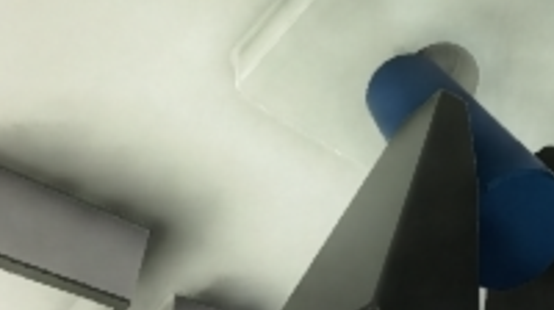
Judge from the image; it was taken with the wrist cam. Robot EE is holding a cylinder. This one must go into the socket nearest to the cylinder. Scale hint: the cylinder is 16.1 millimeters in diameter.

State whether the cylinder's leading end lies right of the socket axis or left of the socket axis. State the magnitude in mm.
8 mm left

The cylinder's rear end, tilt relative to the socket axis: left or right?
Right

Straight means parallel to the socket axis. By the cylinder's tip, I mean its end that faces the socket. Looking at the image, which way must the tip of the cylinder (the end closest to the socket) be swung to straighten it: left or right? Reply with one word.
right

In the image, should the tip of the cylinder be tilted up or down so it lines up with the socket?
up

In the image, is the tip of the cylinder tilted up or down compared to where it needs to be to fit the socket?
down
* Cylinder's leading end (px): [406, 92]
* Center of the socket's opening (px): [440, 81]
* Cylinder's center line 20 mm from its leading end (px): [439, 133]
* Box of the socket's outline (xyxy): [399, 43, 479, 118]
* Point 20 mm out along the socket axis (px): [472, 127]
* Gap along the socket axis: 3 mm
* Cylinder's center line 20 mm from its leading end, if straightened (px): [434, 142]
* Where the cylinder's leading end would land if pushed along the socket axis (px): [403, 86]
